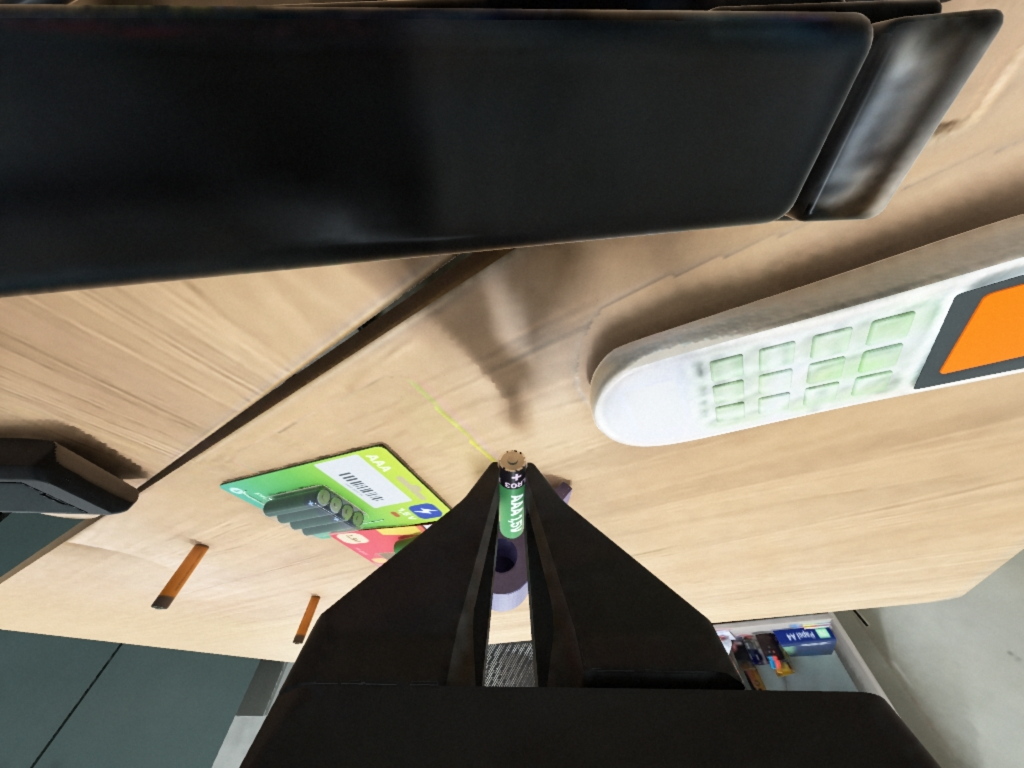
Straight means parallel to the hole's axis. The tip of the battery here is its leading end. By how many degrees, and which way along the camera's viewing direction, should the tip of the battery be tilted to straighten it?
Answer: 6° away from the camera
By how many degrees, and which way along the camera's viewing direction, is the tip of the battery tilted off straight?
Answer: 6° toward the camera
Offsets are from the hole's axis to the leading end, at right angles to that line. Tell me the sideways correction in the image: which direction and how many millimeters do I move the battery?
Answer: Left, 4.6 mm
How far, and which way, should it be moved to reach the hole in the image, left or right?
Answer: 4.6 mm left
